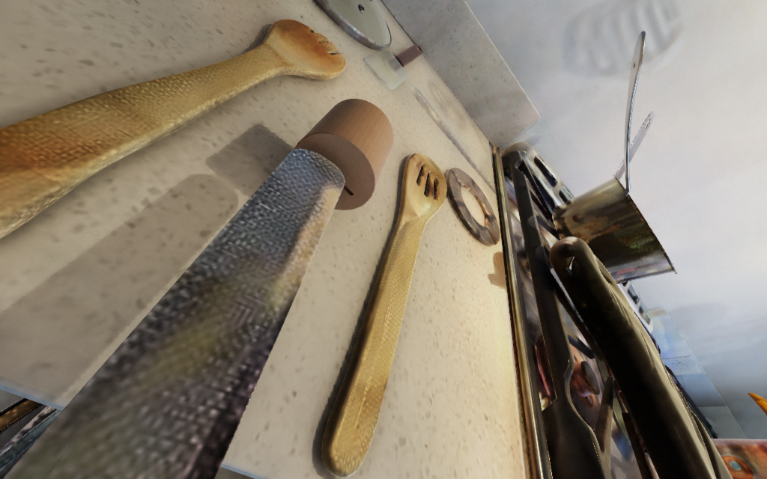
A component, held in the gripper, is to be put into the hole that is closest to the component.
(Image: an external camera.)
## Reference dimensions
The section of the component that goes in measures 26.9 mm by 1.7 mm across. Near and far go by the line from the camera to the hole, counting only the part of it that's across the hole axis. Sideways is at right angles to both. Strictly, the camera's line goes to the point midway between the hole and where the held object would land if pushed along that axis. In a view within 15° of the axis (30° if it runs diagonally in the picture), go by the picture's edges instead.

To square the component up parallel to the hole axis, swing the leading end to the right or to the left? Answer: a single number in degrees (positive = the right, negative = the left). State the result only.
4
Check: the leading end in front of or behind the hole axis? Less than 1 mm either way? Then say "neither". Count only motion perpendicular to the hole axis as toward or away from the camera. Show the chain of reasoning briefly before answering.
Leading end at (324, 158), hole at (333, 175)
Gap along the axis ≈ 3.4 mm
Pushed straight in, it lands at (326, 154)
Its miss has a component of 13.1 px toward the viewer
Scale that way ≈ 1.65 px/mm
Offset = 13.1 / 1.65 = 7.9 mm
=> in front
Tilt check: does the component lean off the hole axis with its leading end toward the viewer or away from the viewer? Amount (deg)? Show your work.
If it were straight, the component would be seen about 37° from end-on
It's seen about 32° from end-on
Its tail end leans 37 - 32 = 5° toward the viewer, so its leading end points away from the viewer
=> away, 5 degrees
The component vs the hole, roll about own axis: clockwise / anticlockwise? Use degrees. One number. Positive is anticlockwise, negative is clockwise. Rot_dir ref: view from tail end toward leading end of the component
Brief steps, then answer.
Across its leading end, its midline runs from (309, 149) to (338, 166)
Matched to the hole, that would run from (311, 146) to (335, 169)
So it's rolled about 16° anticlockwise
=> 16
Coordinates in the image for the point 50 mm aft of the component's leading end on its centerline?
(284, 228)
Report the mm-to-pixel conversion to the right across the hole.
2.1
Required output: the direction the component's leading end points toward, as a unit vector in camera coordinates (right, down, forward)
[0.11, -0.68, 0.72]
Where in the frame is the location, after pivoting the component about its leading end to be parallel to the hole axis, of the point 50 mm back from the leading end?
(269, 228)
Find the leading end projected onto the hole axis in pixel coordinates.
(330, 179)
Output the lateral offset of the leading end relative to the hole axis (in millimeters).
11.4 mm
